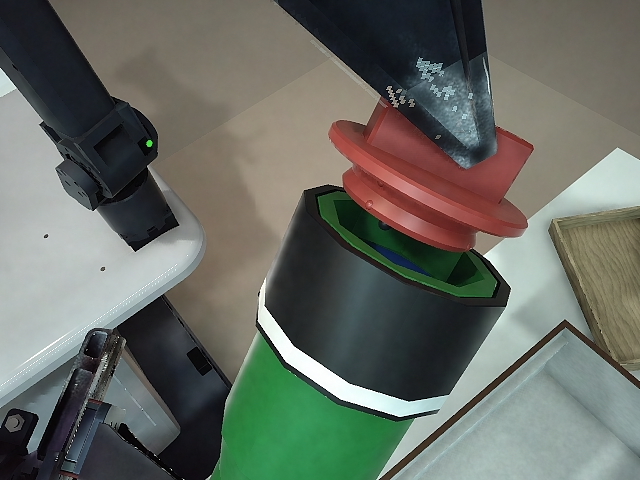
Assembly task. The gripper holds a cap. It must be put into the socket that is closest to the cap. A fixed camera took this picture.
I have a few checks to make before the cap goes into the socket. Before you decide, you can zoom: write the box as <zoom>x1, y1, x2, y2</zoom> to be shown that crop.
<zoom>220, 60, 550, 390</zoom>
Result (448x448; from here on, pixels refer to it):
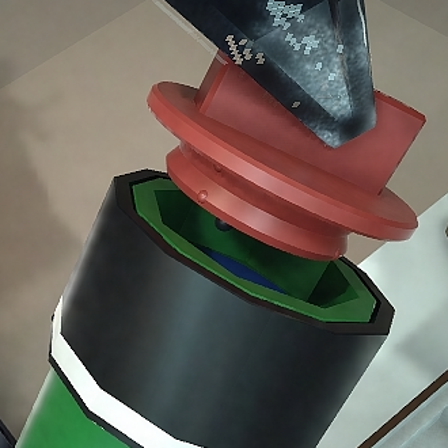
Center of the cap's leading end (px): [252, 207]
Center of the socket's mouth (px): [255, 242]
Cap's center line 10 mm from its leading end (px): [276, 164]
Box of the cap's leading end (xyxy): [163, 158, 341, 264]
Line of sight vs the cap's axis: 76°
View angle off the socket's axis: 73°
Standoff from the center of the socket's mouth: 4.8 mm
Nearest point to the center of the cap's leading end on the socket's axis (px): [266, 222]
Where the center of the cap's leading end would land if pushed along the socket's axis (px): [241, 227]
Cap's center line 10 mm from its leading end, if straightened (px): [274, 164]
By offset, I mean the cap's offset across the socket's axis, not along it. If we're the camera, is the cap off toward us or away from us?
away from us
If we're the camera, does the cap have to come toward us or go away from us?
toward us
